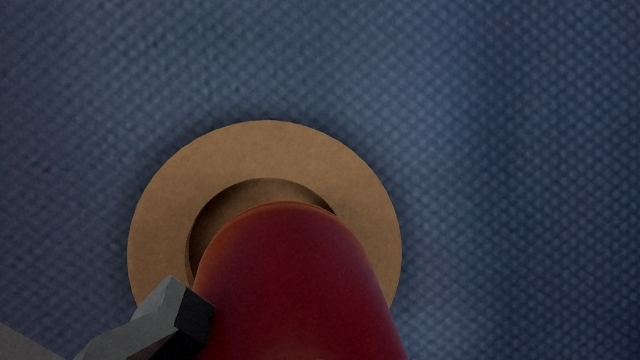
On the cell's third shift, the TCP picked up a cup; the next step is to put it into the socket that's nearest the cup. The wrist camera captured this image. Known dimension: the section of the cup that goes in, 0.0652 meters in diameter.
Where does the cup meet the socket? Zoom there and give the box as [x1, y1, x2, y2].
[100, 30, 430, 360]
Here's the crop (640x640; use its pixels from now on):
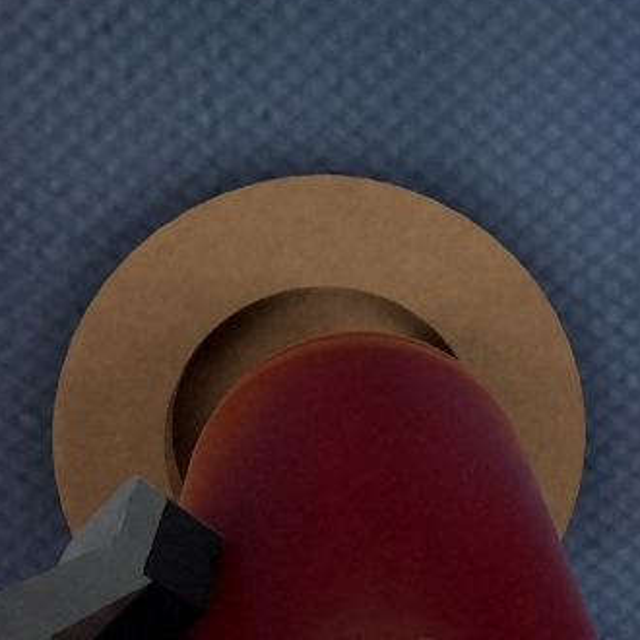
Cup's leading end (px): x=357, y=467
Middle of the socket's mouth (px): x=324, y=442
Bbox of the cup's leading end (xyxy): [202, 327, 508, 593]
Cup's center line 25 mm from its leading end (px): x=362, y=539
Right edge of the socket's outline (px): x=481, y=439
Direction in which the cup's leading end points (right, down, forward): [-0.09, -0.37, 0.93]
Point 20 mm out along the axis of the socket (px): x=323, y=468

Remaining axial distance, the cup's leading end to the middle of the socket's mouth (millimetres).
Unclear when looking along the axis: about 16 to 42 mm. A look from the side would help.
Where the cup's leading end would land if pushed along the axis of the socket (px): x=355, y=438
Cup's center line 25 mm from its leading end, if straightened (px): x=361, y=506

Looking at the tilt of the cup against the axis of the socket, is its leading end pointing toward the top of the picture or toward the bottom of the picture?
Up

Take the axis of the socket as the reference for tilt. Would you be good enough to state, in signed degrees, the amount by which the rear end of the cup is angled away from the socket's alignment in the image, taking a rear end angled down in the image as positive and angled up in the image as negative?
+15°

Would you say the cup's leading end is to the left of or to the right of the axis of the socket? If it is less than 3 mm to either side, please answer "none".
Right

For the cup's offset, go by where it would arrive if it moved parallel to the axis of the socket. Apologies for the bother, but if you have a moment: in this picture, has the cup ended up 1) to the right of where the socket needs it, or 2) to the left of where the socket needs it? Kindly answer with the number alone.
1
